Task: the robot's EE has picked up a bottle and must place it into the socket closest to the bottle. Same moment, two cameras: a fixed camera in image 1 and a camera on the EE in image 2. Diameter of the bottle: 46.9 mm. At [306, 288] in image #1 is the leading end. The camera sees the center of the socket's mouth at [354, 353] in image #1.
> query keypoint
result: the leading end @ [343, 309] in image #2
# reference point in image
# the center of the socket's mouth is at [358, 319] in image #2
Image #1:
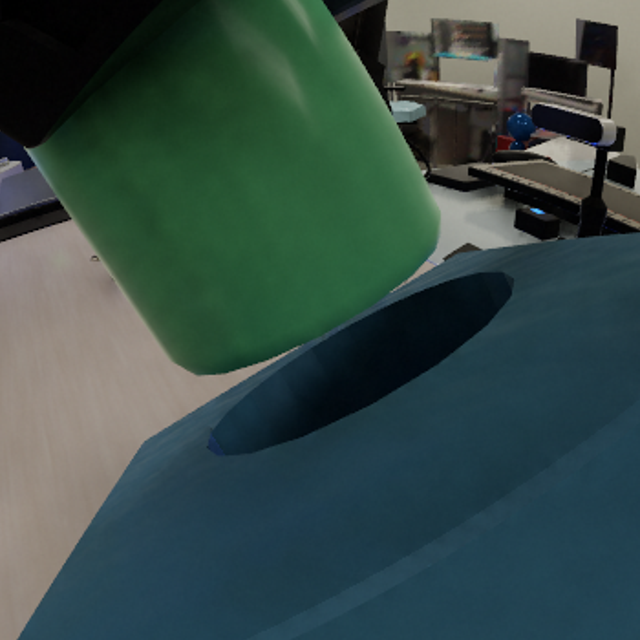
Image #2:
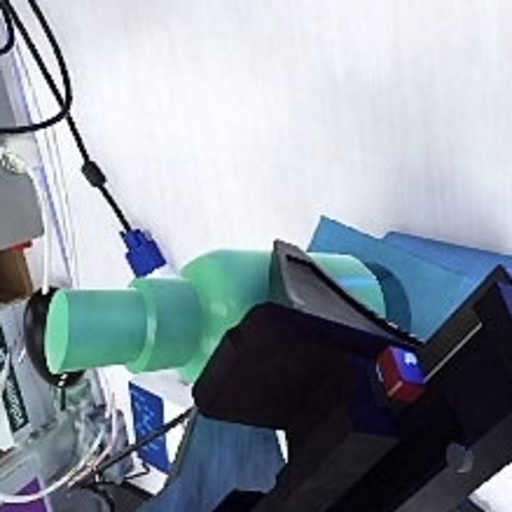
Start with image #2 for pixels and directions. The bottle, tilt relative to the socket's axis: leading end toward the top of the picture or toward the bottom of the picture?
Up
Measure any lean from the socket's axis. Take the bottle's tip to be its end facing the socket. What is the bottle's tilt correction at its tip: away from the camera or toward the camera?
The tip needs 2.9° away from the camera.
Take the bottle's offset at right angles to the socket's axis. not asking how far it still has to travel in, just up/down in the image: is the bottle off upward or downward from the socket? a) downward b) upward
b
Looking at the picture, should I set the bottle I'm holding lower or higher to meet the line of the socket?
lower
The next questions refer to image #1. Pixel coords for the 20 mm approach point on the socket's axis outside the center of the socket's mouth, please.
[287, 239]
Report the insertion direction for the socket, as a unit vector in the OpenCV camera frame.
[0.52, 0.83, 0.20]
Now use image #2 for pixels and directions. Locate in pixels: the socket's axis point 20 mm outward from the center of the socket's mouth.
[330, 314]
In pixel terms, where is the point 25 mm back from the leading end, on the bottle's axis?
[300, 312]
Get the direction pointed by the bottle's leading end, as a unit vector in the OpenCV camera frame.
[0.72, 0.12, 0.68]
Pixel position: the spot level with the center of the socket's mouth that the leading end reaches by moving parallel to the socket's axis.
[359, 312]
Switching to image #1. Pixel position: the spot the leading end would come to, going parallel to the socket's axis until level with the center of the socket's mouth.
[344, 354]
